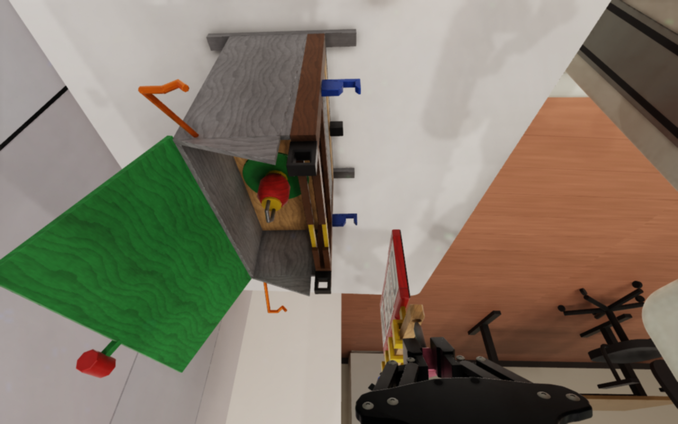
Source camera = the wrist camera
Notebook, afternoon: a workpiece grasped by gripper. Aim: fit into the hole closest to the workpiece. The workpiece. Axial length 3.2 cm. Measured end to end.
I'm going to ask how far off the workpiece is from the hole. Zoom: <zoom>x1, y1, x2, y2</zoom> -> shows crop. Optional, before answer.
<zoom>350, 290, 450, 390</zoom>
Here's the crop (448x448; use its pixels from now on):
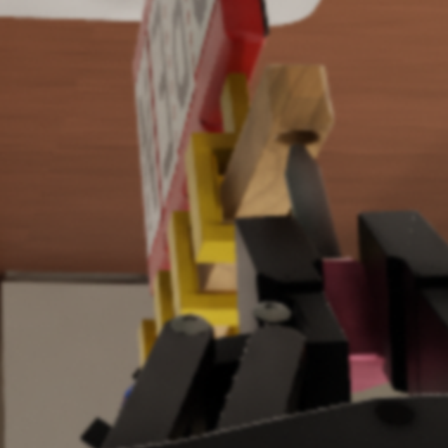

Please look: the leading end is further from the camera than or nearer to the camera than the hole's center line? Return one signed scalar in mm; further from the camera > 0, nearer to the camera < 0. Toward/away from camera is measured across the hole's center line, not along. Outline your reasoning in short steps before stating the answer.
Leading end at [296, 145], hole at [297, 137]
Gap along the axis ≈ 2.2 mm
Pushed straight in, it lands at [294, 131]
Its miss has a component of 7.2 px nearer to the camera
Scale that way ≈ 2.28 px/mm
Offset = 7.2 / 2.28 = 3.2 mm
=> -3.2

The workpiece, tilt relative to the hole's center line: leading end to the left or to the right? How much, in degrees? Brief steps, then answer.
Leading end at [296, 145]
20 mm back along its center line: [327, 283]
If it were straight, that would be at [318, 290]
The difference has a component of 10.3 px to the right
At about 7.41 px/mm, that's 10.3 / 7.41 = 1.4 mm
Its rear end leans asin(1.4 / 20) = 4° that way, so its leading end points to the left
=> 4° left

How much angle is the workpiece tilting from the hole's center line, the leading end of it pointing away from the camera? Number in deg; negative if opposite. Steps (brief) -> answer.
Leading end at [296, 145]
20 mm back along its center line: [327, 283]
If it were straight, that would be at [318, 290]
The difference has a component of 4.9 px nearer to the camera
At about 1.85 px/mm, that's 4.9 / 1.85 = 2.6 mm
Its rear end leans asin(2.6 / 20) = 7° that way, so its leading end points further from the camera
=> 7
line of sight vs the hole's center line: 71°
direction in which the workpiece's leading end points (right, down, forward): [-0.03, -0.68, 0.73]
